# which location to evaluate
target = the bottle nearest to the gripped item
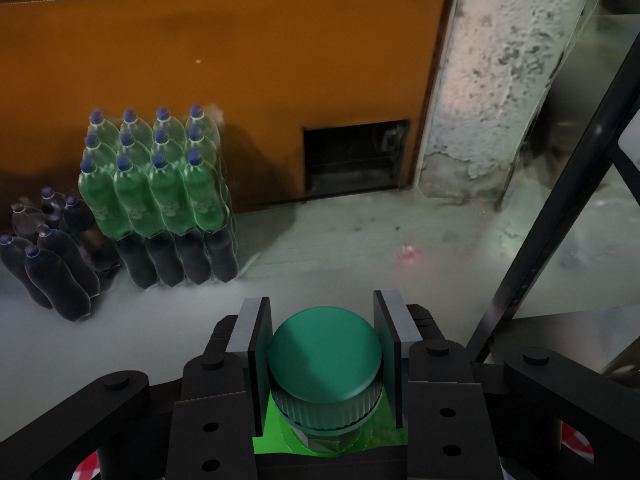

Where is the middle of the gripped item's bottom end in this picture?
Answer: x=326, y=382

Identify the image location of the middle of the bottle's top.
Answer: x=326, y=401

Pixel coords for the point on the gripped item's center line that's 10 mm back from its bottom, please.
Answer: x=325, y=363

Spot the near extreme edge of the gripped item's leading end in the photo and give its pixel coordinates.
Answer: x=325, y=436

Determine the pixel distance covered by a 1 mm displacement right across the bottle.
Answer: 3.1

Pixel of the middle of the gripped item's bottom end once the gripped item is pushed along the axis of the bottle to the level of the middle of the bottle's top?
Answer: x=326, y=413

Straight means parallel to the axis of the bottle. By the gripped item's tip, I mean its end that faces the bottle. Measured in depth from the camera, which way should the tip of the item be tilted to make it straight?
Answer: Away from the camera

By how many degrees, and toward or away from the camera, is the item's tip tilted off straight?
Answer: 9 degrees, toward the camera.

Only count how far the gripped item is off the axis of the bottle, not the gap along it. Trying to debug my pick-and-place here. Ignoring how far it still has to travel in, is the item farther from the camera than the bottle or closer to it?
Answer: Closer

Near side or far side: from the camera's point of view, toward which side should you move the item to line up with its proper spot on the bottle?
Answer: Far side

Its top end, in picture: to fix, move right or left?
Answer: right
